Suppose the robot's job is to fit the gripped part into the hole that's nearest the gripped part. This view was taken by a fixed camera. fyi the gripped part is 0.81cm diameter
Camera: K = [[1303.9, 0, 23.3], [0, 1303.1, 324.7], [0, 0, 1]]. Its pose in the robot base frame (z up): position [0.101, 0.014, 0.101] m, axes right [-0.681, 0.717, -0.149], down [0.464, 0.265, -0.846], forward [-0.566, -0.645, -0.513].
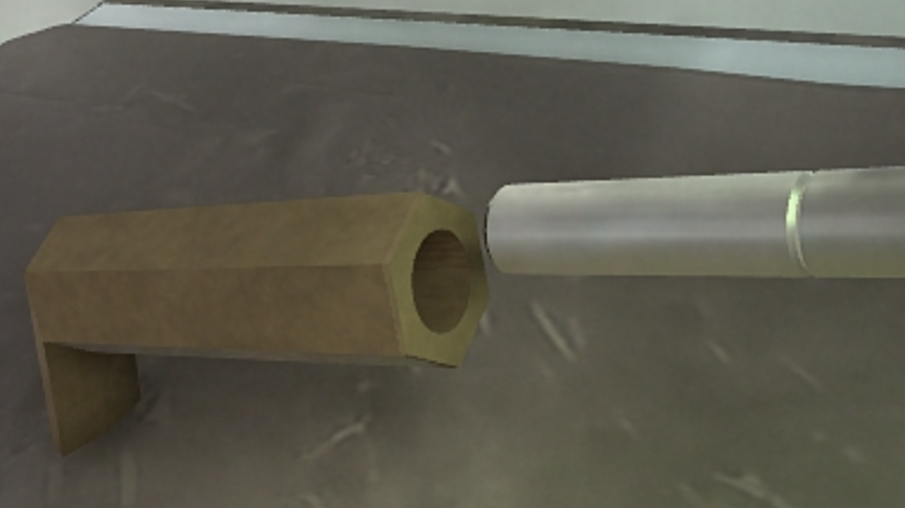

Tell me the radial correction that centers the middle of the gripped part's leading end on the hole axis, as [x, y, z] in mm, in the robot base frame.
[1.8, 1.2, -4.1]
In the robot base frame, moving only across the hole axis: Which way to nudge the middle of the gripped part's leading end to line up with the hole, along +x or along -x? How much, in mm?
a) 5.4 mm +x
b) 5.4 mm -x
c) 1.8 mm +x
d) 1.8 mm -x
c
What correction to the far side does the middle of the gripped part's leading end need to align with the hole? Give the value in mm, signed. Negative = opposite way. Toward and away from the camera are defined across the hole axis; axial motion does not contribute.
+0.1
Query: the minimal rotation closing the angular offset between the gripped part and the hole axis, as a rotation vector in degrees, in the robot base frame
[1, 0, 0]
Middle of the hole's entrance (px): (441, 281)
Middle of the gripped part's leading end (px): (502, 229)
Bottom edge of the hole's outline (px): (442, 334)
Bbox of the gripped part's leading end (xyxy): [479, 185, 525, 273]
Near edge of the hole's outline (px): (411, 282)
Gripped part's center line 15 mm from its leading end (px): (673, 226)
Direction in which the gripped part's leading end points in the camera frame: [-0.65, -0.04, 0.76]
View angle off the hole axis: 58°
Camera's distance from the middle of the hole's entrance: 12.9 cm
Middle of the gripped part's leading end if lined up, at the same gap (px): (504, 280)
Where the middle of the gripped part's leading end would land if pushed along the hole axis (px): (440, 232)
